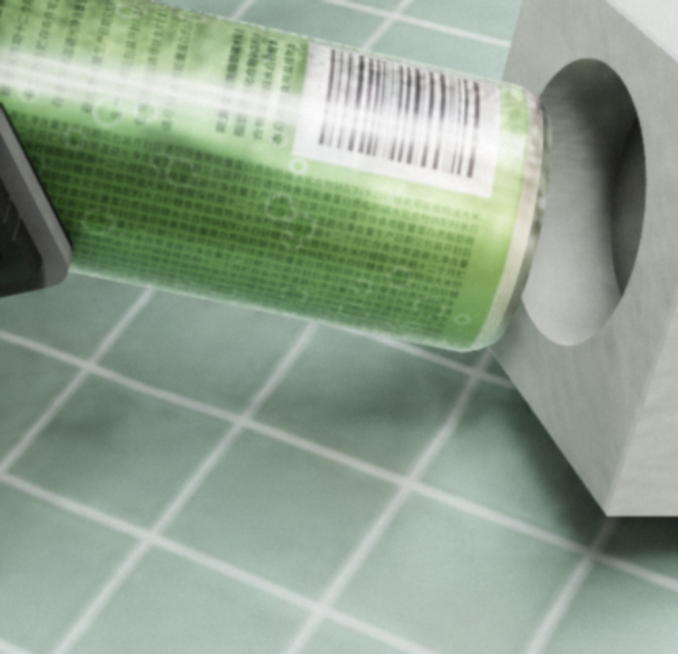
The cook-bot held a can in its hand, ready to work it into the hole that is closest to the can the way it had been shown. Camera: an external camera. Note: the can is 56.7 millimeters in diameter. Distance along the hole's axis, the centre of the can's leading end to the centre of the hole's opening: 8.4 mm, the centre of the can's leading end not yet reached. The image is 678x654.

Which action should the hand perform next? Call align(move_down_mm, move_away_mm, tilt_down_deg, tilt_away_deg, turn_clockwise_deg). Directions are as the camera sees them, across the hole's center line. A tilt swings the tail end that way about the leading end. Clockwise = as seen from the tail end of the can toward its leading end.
align(-5.6, -9.0, 8, -14, 0)
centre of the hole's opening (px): x=573, y=202
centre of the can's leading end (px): x=515, y=224
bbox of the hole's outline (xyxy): [509, 58, 646, 345]
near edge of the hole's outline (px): x=645, y=206
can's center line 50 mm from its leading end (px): x=281, y=173
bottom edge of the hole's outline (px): x=561, y=344
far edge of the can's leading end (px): x=490, y=226
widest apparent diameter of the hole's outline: 288 px
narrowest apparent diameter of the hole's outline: 134 px
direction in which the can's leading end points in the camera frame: [0.97, 0.20, 0.16]
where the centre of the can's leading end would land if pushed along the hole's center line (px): x=551, y=227
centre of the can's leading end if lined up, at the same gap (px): x=536, y=199
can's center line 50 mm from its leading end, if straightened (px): x=289, y=208
